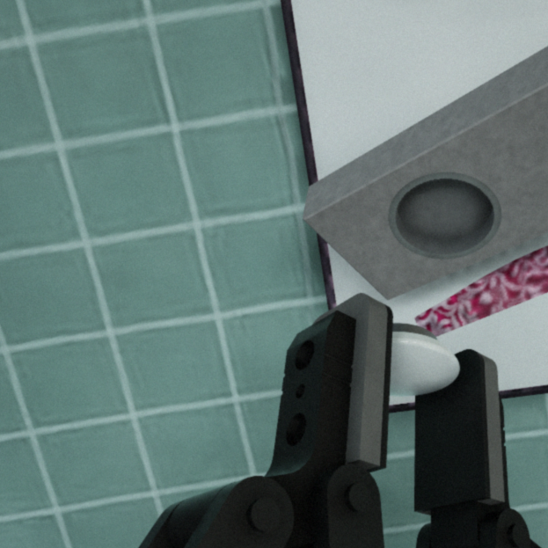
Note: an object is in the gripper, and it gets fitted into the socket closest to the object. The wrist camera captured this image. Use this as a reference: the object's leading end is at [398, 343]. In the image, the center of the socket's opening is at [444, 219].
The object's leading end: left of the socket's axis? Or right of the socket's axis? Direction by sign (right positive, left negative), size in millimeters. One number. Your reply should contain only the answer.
-11.4
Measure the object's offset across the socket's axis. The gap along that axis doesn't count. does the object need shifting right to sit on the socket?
yes
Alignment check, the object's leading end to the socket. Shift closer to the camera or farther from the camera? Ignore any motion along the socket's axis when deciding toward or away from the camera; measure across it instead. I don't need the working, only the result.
Farther
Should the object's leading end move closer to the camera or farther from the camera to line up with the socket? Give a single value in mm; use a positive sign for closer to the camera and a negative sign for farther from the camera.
-10.8
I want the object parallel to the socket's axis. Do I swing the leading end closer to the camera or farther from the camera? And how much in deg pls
Farther, 8 deg
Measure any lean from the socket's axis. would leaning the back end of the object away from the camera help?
no
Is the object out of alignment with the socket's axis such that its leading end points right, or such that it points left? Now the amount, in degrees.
Left, 1 deg
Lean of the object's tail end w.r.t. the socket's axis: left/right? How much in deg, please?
Right, 1 deg
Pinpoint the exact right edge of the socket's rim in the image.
[493, 220]
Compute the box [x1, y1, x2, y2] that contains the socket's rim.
[395, 178, 493, 254]
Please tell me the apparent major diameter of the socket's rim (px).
98 px
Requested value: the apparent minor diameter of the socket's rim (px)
75 px
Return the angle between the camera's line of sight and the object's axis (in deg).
61 deg
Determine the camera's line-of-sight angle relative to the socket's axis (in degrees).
42 deg
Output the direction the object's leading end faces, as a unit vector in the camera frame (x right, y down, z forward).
[0.02, -0.90, 0.43]
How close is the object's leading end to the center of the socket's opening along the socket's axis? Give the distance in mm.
56.1 mm
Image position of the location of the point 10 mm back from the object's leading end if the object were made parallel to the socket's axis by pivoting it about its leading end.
[396, 377]
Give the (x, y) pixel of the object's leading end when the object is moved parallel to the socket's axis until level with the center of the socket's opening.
[407, 190]
